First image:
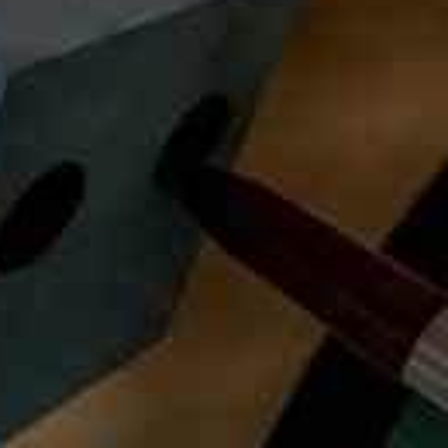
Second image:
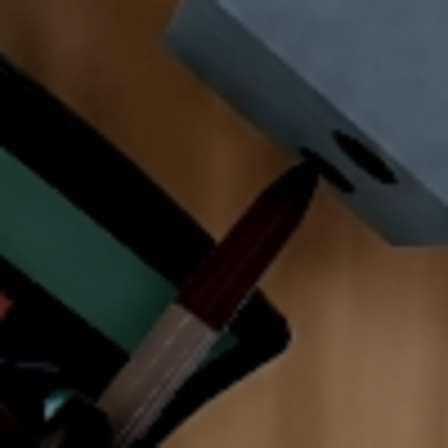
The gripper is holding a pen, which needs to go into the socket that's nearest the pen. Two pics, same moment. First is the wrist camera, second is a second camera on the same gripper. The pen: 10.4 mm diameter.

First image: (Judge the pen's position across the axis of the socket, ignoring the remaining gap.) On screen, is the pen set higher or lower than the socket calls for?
lower
